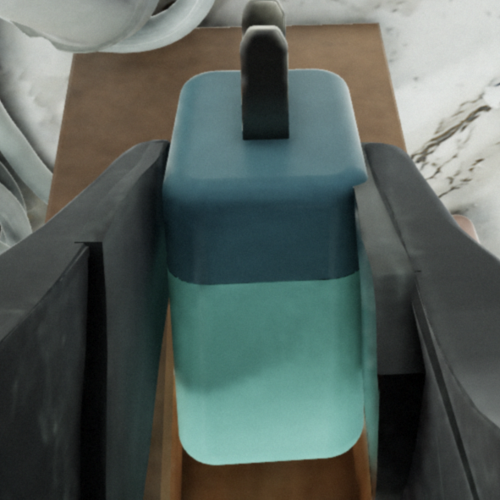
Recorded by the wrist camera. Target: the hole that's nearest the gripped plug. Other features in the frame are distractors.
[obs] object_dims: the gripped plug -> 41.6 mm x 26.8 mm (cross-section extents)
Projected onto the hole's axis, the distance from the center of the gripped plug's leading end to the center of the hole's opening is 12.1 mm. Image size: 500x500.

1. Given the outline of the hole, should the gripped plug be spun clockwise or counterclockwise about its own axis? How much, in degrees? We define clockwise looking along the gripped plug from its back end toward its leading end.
counterclockwise, 2 degrees
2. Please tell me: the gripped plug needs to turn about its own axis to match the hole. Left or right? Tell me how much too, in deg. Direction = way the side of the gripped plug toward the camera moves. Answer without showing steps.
right, 2 degrees
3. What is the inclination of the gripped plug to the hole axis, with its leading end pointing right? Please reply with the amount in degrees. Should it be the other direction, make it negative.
1
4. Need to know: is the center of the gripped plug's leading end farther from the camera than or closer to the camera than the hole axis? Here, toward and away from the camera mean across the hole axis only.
closer
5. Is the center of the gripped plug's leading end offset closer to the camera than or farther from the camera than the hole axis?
closer
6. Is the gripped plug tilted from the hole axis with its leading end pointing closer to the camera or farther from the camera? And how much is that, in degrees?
closer, 18 degrees
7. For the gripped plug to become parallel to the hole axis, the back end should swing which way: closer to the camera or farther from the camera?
closer
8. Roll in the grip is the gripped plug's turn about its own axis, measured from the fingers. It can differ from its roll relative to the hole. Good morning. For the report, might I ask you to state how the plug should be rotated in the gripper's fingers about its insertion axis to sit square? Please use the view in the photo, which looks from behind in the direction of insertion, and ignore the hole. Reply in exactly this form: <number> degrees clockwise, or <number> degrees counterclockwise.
4 degrees clockwise
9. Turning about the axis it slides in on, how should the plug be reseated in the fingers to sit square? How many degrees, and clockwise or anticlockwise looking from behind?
4 degrees clockwise
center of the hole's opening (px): (268, 394)
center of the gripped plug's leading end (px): (271, 375)
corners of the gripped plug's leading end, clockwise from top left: (199, 304), (339, 297), (361, 463), (182, 476)
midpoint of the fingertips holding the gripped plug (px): (267, 137)
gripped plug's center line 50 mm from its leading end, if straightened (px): (269, 157)
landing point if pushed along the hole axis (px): (271, 415)
